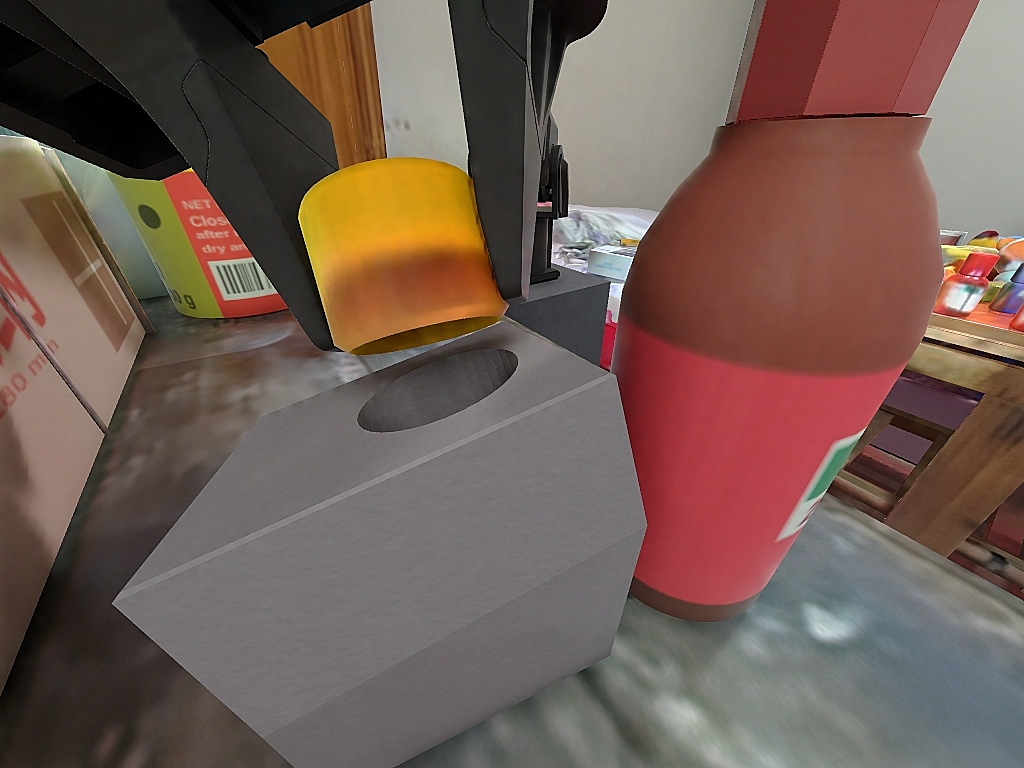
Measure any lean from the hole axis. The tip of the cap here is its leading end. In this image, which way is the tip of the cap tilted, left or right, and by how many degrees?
Left, 8 degrees
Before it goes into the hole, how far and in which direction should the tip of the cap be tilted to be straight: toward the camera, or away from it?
19° away from the camera
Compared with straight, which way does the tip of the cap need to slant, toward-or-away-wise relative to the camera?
Away from the camera
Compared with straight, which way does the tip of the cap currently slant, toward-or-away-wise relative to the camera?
Toward the camera
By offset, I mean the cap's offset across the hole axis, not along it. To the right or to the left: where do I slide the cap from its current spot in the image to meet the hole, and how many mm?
To the left, 1.8 mm
